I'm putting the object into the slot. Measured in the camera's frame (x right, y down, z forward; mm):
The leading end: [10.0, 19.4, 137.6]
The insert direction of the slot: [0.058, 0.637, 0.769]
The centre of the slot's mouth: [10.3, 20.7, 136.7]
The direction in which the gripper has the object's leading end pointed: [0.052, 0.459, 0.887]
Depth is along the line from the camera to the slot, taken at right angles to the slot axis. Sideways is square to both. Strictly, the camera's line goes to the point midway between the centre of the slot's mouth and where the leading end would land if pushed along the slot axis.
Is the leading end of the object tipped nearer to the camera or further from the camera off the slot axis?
further
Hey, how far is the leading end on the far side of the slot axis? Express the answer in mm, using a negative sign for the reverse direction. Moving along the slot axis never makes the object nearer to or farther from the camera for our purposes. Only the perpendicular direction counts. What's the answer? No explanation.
2
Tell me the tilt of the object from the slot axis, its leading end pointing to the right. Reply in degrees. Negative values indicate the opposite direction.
-0.8
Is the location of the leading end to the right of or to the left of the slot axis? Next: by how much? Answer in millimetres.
0 mm
